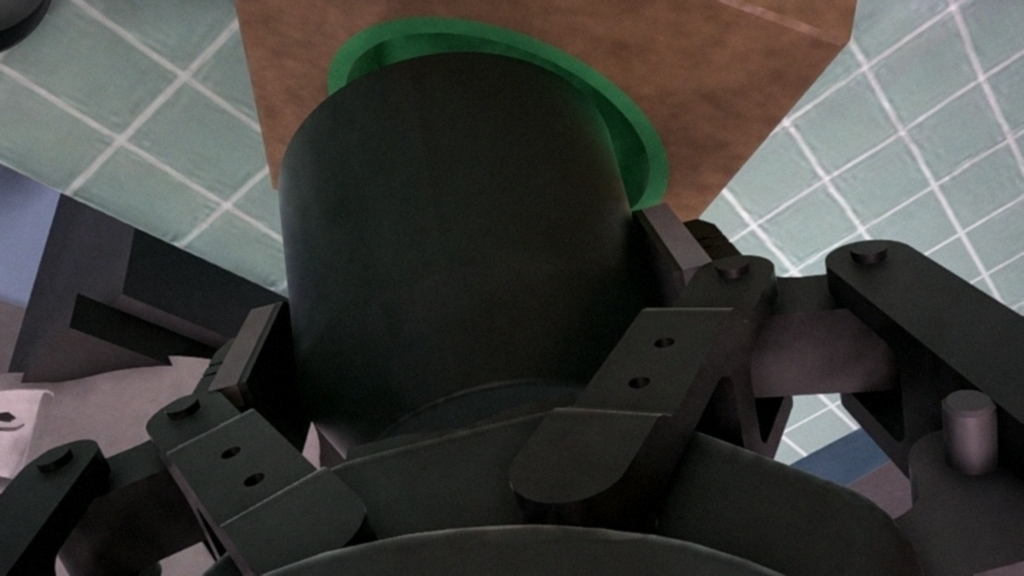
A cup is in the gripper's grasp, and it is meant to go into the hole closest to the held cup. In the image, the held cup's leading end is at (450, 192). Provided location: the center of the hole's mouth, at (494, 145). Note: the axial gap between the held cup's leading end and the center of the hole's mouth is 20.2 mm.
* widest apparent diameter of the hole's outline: 319 px
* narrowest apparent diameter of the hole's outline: 170 px
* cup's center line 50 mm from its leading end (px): (484, 374)
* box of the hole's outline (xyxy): [345, 32, 649, 228]
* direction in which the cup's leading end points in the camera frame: [-0.18, -0.77, 0.61]
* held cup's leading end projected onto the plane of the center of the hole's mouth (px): (477, 121)
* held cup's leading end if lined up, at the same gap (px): (469, 214)
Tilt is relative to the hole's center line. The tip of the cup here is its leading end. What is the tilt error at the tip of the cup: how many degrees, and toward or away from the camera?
21.3° away from the camera
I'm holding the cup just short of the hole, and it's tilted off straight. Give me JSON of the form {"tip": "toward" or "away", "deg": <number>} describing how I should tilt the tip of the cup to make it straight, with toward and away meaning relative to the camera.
{"tip": "toward", "deg": 21.3}
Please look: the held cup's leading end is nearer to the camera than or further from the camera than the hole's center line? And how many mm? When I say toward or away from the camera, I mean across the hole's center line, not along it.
nearer, 7.2 mm
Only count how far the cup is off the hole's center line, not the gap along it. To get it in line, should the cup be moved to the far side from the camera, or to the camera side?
To the far side from the camera, 7.2 mm.
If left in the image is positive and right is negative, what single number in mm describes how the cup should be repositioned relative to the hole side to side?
-5.9 mm
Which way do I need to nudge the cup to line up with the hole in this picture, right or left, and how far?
Right, 5.9 mm
